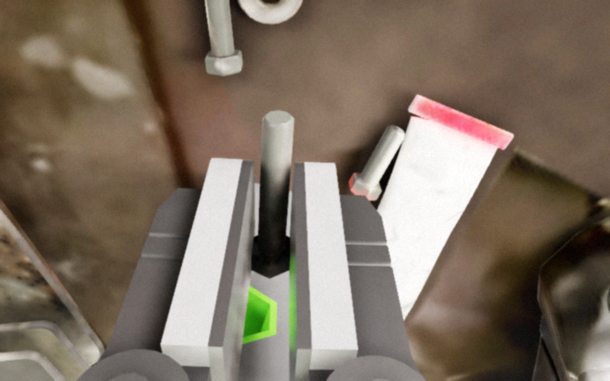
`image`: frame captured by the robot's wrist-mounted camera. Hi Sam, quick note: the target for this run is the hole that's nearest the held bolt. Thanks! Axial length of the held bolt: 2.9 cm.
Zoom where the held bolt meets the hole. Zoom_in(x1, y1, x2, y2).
zoom_in(60, 1, 440, 381)
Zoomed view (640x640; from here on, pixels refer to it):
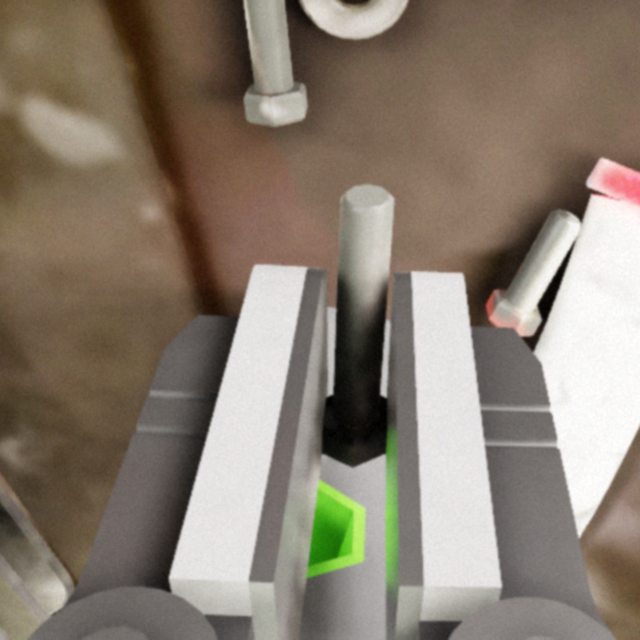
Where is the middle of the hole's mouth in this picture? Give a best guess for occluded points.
(306, 523)
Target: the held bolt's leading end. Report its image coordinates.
(354, 441)
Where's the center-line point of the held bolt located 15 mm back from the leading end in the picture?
(358, 329)
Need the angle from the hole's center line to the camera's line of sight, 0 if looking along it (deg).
42
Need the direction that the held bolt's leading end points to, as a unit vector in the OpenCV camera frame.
[-0.07, 0.84, 0.55]
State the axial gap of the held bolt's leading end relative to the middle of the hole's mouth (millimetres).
14.5
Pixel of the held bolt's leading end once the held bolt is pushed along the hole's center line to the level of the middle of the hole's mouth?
(324, 527)
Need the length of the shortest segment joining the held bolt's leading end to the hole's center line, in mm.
2.2
